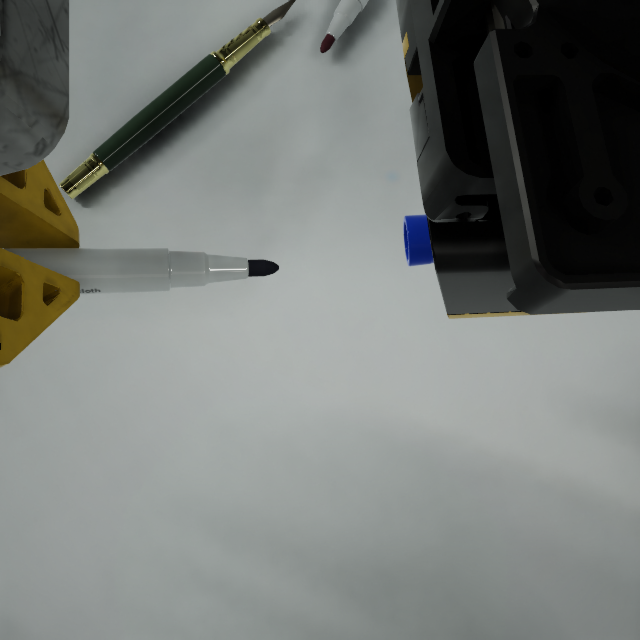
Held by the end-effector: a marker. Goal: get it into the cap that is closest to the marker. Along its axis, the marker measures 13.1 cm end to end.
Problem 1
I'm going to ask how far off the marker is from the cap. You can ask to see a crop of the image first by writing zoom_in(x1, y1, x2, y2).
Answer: zoom_in(100, 80, 450, 430)
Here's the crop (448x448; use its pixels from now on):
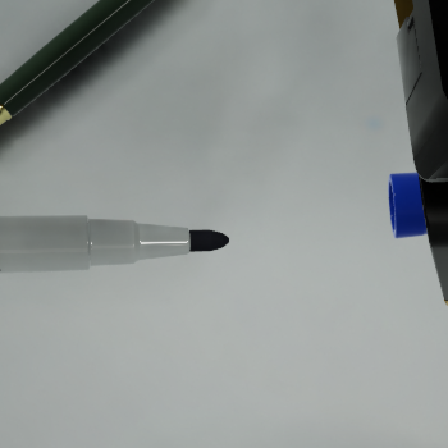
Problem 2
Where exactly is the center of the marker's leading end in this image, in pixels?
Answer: [228, 240]
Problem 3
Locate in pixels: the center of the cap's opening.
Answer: [391, 206]
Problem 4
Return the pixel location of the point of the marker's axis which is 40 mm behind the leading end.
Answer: [32, 243]
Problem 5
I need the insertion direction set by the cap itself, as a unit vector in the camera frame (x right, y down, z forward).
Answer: [0.99, -0.09, -0.05]
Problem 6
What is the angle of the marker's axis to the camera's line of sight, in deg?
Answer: 80°
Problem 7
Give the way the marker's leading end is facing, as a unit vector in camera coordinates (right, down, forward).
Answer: [0.97, -0.04, 0.22]
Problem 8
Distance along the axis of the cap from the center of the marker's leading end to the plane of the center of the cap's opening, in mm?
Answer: 35 mm
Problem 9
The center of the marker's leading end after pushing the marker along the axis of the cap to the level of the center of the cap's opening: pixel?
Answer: [395, 224]
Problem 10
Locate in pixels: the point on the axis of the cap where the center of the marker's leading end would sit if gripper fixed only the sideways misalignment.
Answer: [229, 222]
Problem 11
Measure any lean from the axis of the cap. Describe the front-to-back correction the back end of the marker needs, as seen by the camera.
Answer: Leaning away from the camera
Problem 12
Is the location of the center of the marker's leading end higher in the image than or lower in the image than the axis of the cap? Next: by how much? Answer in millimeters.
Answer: Lower, 4 mm
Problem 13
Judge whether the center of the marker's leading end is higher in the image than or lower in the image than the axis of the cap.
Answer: Lower
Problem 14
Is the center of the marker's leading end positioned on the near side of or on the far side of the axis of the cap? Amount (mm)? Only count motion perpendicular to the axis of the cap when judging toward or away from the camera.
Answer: Unclear from this view: probably between 12 mm to the near side and 2 mm to the far side. I'd look again from closer, or from another side.
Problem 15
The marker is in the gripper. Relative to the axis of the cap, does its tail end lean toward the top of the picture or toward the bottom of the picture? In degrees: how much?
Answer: Up, 4°
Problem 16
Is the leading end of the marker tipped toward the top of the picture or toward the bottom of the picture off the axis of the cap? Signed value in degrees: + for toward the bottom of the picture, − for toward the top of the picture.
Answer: 4
